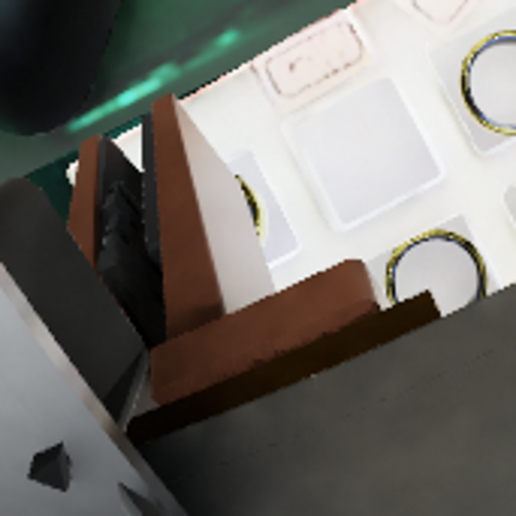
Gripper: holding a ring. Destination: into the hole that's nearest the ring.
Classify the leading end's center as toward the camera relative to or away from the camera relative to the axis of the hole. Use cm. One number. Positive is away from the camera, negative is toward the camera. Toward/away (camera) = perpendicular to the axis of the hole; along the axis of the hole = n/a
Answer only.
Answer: -0.08
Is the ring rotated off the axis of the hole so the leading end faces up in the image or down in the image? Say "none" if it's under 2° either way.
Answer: down
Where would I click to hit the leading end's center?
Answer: x=216, y=224
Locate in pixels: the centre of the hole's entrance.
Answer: x=221, y=222
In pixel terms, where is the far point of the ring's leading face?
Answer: x=166, y=236
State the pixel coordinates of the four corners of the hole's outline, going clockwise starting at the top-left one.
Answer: x=145, y=196, x=246, y=140, x=302, y=250, x=196, y=302
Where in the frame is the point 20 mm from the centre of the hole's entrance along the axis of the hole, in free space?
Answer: x=194, y=228
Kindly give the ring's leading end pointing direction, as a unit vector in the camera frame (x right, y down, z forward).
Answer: [0.32, 0.12, 0.94]
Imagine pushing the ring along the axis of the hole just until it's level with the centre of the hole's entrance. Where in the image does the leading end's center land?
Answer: x=225, y=222
